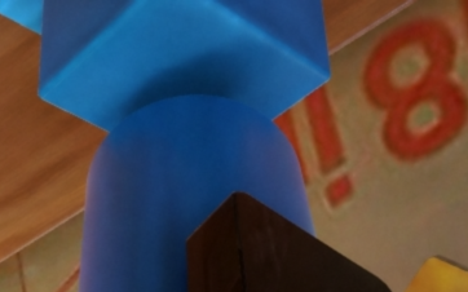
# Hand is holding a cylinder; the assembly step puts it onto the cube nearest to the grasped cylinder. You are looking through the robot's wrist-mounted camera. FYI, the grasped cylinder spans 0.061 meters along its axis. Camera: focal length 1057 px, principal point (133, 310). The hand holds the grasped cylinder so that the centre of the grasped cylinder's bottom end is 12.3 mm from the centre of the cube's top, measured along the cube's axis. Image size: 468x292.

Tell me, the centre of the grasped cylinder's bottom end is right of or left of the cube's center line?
right
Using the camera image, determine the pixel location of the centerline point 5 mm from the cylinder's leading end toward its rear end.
(195, 209)
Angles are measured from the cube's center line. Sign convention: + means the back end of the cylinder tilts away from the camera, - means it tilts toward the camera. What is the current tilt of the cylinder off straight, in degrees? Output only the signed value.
-22.1
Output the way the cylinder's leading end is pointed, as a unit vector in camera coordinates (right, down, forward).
[0.01, -0.62, 0.78]
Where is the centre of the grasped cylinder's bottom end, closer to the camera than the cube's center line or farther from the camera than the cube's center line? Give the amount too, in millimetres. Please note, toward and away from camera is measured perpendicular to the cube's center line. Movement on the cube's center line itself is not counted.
farther, 6.8 mm
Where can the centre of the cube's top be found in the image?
(183, 89)
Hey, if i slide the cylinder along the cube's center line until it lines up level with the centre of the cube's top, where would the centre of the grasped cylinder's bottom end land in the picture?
(191, 120)
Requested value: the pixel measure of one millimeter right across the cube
7.2
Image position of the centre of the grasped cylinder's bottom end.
(193, 190)
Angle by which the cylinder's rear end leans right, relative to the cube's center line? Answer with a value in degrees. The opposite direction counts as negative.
0.9
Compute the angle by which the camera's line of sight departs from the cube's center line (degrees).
48.6 deg
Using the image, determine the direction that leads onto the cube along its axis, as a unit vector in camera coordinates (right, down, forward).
[0.00, -0.87, 0.49]
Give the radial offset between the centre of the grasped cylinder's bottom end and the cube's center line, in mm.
6.9 mm
